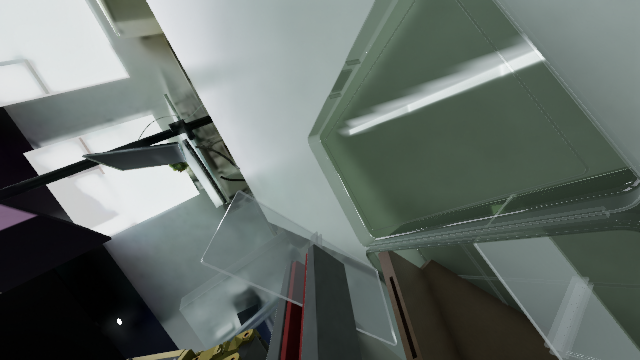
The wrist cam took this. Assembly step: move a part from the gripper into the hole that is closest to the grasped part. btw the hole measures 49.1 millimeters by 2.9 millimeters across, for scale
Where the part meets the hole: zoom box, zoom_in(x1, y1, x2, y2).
zoom_in(160, 60, 460, 360)
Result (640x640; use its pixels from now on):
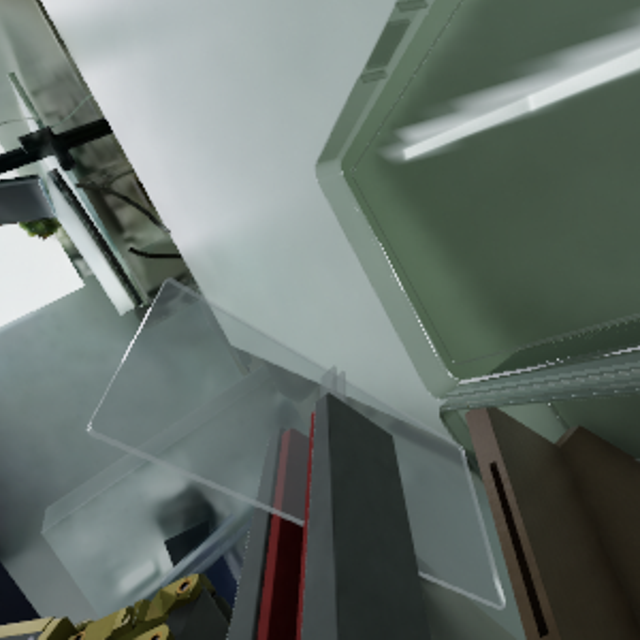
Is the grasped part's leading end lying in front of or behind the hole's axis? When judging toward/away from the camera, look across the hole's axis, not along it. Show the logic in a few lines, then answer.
Leading end at (479, 517), hole at (514, 536)
Gap along the axis ≈ 11.9 mm
Pushed straight in, it lands at (506, 530)
Its miss has a component of 9.5 px away from the viewer
Scale that way ≈ 2.87 px/mm
Offset = 9.5 / 2.87 = 3.3 mm
So: Behind
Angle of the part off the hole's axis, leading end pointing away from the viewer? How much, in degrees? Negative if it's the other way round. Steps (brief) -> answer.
Leading end at (479, 517)
50 mm back along its center line: (349, 450)
If it were straight, that would be at (348, 450)
The difference has a component of 0.8 px toward the viewer
At about 2.03 px/mm, that's 0.8 / 2.03 = 0.4 mm
Its rear end leans asin(0.4 / 50) = 0° that way
So: 0
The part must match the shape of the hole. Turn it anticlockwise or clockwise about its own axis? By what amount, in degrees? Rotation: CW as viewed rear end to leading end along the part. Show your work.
Across its leading end, its midline runs from (461, 447) to (504, 610)
Matched to the hole, that would run from (462, 446) to (503, 611)
So it's rolled about 1° anticlockwise
So: Clockwise, 1 degree
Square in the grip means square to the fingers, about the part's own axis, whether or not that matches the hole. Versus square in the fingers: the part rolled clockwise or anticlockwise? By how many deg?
Anticlockwise, 1 degree
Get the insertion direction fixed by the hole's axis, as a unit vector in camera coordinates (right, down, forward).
[0.78, 0.53, 0.33]
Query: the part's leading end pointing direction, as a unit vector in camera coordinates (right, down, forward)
[0.77, 0.53, 0.34]
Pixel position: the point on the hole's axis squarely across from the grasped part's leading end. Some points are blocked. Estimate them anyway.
(487, 522)
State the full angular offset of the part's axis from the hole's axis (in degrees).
1 degree
